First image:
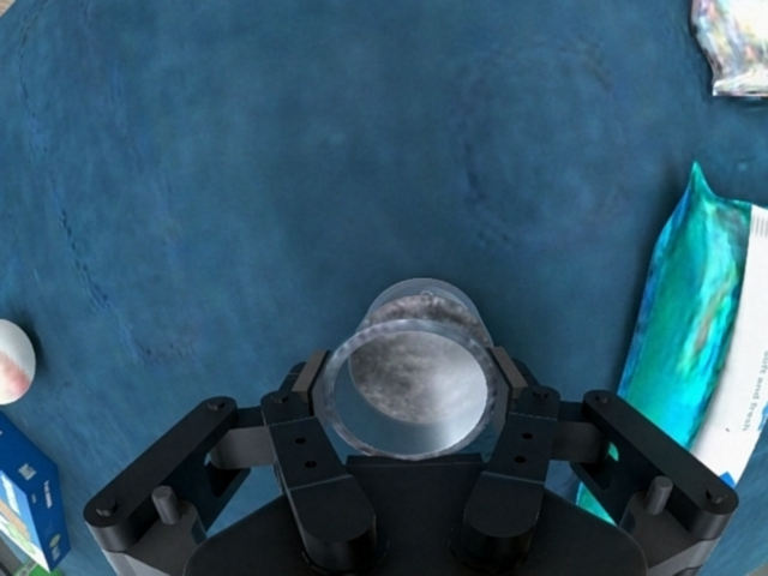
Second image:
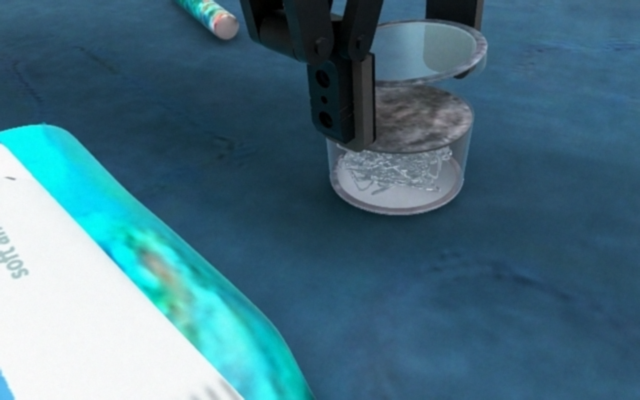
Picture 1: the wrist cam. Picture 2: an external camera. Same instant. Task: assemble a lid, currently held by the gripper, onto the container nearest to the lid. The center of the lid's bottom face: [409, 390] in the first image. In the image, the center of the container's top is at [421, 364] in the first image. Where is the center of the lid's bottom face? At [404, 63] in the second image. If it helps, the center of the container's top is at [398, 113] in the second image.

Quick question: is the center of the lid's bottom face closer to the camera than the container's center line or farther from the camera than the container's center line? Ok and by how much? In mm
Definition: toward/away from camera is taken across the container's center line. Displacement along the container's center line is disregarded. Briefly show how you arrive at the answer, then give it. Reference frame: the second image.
The second image: leading end at [404, 63], container at [398, 113]
The first image: leading end at [409, 390], container at [421, 364]
Let g be the gap along the axis, d the offset away from the second image's camera, and s the offset to the right in the second image
s ≈ 1.5 mm
In the second image it looks 18.8 mm out along the axis: 0.88 g + 0.47 d = 18.8
In the first image it looks -3.8 mm across the axis (right is positive): -0.78 d - 0.62 s = -3.8
Solving: g = 19.4 mm, d = 3.7 mm
Answer: Farther, 3.7 mm
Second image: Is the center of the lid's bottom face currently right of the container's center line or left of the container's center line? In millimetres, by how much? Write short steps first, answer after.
Leading end at [404, 63], container at [398, 113]
Gap along the axis ≈ 19.4 mm
Pushed straight on, it lands at [402, 109]
Its miss has a component of 3.9 px right
Scale that way ≈ 2.56 px/mm
Offset = 3.9 / 2.56 = 1.5 mm
Answer: Right, 1.5 mm
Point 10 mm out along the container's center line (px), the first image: [421, 376]
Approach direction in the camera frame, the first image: [0.11, -0.27, 0.96]
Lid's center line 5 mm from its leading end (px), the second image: [403, 51]
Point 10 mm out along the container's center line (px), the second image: [398, 90]
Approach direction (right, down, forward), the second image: [0.04, 0.81, 0.59]
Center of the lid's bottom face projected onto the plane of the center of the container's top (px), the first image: [411, 366]
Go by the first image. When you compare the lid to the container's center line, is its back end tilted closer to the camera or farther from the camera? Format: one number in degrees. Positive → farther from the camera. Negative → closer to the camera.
4
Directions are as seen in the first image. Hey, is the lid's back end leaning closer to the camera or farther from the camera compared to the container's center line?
Farther
